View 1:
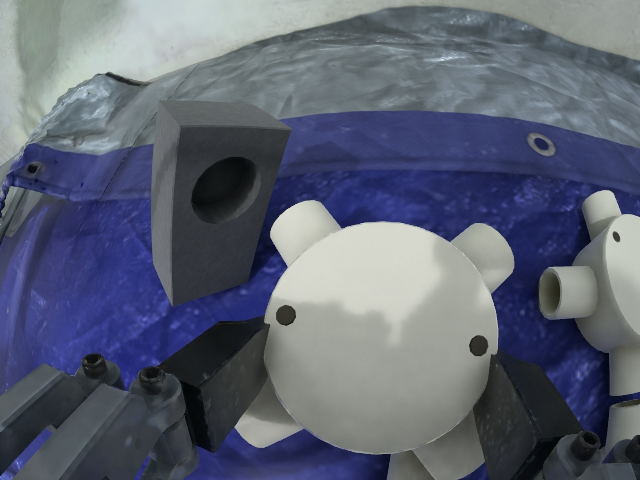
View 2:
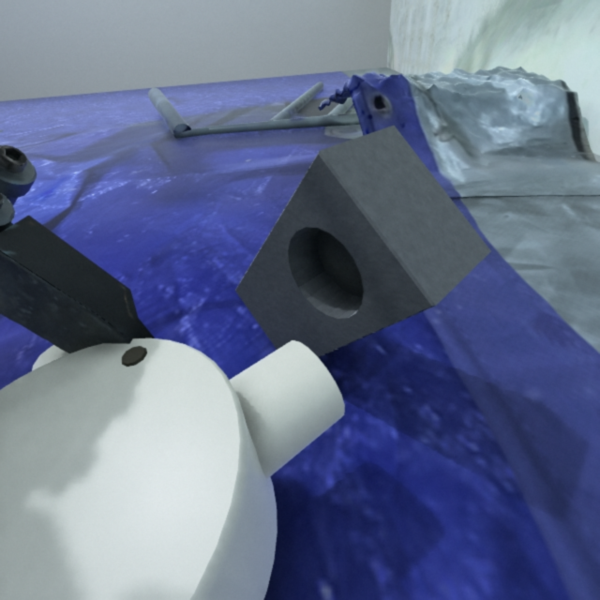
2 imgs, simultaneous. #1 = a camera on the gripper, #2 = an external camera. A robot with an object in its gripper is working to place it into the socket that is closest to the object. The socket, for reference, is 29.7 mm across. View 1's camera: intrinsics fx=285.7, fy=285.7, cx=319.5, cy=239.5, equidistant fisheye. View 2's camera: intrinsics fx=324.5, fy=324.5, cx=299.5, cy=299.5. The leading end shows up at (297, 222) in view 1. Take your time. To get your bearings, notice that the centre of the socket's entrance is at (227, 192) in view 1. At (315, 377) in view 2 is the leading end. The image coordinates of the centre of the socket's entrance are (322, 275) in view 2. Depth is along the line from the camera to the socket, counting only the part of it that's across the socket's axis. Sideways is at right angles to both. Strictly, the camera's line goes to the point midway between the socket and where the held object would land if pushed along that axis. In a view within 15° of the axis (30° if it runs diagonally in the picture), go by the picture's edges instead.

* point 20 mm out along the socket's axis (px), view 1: (253, 222)
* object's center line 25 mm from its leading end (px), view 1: (331, 271)
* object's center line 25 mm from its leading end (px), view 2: (237, 434)
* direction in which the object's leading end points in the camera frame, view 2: [0.80, -0.47, 0.38]
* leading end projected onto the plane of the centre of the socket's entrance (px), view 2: (357, 341)
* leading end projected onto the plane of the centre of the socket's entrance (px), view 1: (271, 197)
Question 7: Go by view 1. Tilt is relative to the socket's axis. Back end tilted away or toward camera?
away
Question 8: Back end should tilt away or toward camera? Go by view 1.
toward
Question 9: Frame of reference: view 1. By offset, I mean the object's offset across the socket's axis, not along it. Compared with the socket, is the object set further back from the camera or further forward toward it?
Further back
